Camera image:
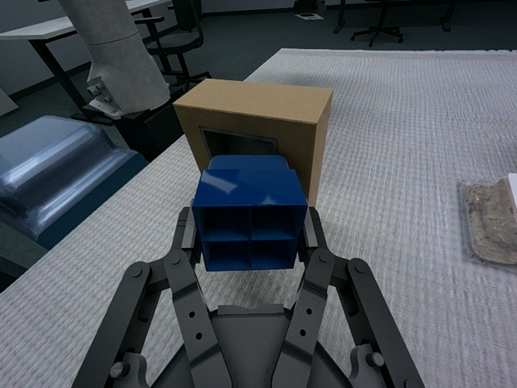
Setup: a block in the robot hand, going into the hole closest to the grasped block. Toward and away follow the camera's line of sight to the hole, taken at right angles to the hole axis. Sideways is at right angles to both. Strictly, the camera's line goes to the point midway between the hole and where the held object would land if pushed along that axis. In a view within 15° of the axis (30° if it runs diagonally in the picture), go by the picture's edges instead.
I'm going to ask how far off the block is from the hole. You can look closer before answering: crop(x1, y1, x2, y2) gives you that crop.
crop(160, 80, 360, 280)
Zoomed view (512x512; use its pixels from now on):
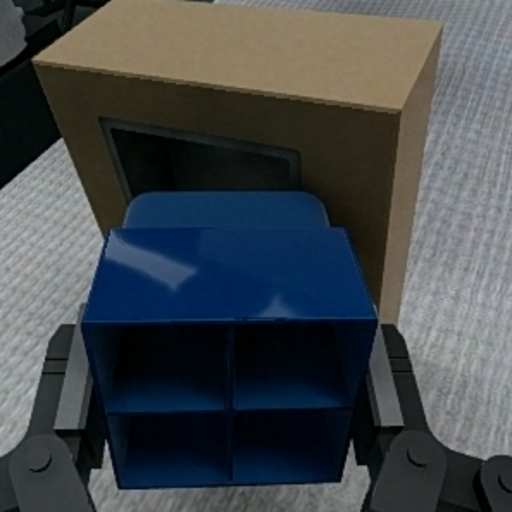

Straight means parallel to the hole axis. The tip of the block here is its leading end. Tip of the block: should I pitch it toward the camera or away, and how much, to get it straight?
Toward, 23°

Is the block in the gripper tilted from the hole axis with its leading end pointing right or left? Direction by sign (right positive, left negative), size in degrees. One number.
-18

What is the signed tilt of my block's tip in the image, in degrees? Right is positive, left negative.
-18°

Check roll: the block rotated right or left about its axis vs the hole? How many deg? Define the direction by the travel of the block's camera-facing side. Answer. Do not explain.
5° right
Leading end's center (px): x=226, y=272
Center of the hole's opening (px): x=209, y=219
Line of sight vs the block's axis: 37°
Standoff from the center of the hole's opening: 19.2 mm
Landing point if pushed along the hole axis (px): x=250, y=234
